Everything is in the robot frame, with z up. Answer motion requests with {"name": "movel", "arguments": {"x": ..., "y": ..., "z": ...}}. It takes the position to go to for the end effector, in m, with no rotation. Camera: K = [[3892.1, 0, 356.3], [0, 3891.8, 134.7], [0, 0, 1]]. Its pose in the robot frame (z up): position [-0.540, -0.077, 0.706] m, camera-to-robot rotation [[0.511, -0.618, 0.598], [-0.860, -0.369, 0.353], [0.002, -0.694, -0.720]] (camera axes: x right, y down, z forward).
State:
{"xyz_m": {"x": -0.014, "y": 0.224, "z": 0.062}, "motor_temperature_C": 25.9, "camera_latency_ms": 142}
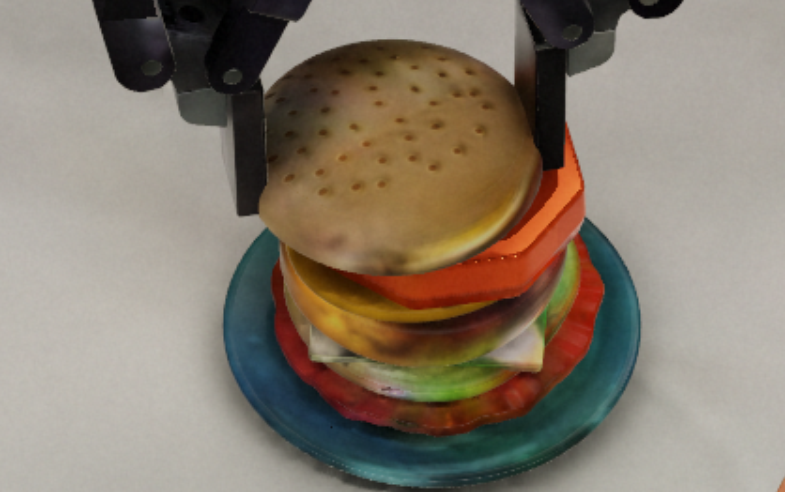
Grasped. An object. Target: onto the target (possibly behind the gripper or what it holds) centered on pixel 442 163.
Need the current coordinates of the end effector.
{"x": -0.014, "y": 0.224, "z": 0.062}
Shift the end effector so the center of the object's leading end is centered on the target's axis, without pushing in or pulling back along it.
{"name": "movel", "arguments": {"x": -0.003, "y": 0.217, "z": 0.062}}
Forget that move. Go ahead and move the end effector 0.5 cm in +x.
{"name": "movel", "arguments": {"x": -0.009, "y": 0.224, "z": 0.062}}
